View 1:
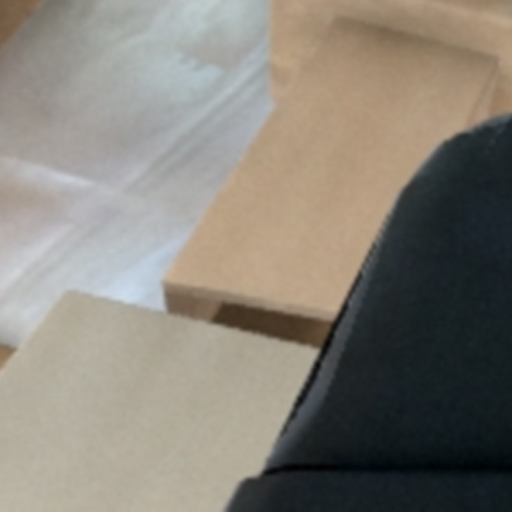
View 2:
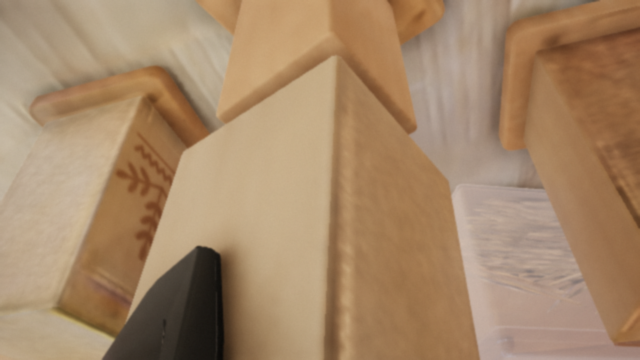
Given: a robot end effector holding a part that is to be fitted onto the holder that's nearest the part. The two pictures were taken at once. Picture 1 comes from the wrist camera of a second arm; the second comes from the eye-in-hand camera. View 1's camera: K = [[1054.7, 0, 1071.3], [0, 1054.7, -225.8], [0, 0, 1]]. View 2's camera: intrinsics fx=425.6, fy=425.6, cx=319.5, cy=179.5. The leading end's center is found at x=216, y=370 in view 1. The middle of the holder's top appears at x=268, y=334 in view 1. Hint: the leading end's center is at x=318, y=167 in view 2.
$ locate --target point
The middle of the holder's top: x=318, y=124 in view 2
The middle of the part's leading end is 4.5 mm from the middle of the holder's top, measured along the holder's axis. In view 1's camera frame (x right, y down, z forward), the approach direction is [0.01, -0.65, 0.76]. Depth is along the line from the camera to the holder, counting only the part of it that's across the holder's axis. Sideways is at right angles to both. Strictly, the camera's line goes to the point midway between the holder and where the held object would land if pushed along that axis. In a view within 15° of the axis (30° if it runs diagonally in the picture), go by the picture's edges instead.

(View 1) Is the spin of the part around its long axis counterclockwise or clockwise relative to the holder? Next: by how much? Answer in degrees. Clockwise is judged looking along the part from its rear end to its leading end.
Clockwise, 0.5°
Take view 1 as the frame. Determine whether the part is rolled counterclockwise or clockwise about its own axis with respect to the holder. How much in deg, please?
Clockwise, 0.5°
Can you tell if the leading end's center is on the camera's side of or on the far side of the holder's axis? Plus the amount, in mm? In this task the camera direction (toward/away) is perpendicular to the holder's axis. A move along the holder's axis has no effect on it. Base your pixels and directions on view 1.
Far side, 8 mm
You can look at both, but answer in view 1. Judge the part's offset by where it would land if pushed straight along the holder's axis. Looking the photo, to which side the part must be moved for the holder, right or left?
Right
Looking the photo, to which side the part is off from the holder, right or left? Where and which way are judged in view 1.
Left
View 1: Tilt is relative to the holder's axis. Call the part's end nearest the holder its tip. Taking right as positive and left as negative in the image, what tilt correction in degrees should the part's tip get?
-3.4°
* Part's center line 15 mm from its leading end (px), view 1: x=151, y=470
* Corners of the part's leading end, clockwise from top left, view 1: x=64, y=286, x=356, y=356, x=341, y=439, x=86, y=383
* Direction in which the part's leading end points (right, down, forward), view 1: [0.06, -0.62, 0.78]
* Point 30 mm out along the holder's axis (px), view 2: x=318, y=247
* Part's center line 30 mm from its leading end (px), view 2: x=309, y=297
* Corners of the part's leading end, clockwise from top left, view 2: x=179, y=152, x=337, y=51, x=451, y=181, x=306, y=236
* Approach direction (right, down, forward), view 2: [0.00, -0.77, 0.64]
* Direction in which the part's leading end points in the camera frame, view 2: [0.05, -0.78, 0.62]
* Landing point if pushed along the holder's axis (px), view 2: x=318, y=152
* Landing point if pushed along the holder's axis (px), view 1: x=232, y=342
